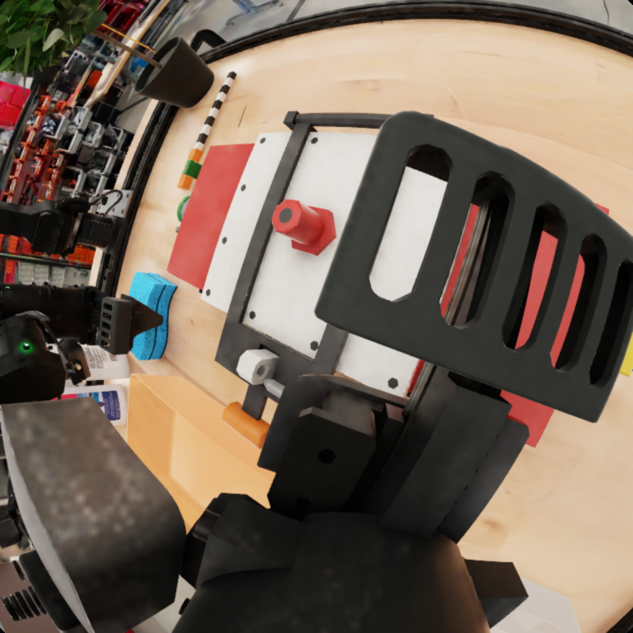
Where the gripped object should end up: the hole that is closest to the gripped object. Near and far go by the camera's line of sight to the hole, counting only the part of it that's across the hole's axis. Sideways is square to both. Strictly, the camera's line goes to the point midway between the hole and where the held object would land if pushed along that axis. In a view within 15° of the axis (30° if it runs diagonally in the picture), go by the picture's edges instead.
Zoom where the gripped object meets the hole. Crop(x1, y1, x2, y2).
crop(220, 330, 320, 430)
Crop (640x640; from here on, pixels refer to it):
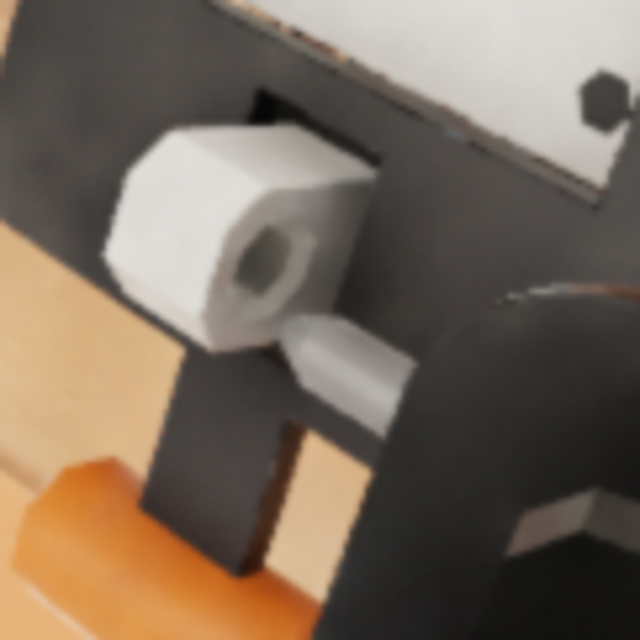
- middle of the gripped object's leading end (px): [287, 329]
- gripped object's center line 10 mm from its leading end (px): [376, 384]
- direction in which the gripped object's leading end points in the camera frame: [-0.80, -0.34, 0.49]
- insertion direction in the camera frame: [-0.81, -0.35, 0.48]
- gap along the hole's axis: 0.57 cm
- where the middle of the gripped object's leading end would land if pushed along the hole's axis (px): [238, 299]
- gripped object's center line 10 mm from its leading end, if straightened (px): [377, 385]
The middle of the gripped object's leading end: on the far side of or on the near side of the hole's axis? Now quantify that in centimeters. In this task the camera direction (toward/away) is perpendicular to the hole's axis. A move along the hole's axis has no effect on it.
0.18 cm to the near side
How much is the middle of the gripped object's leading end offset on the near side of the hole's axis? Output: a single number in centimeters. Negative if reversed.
+0.18
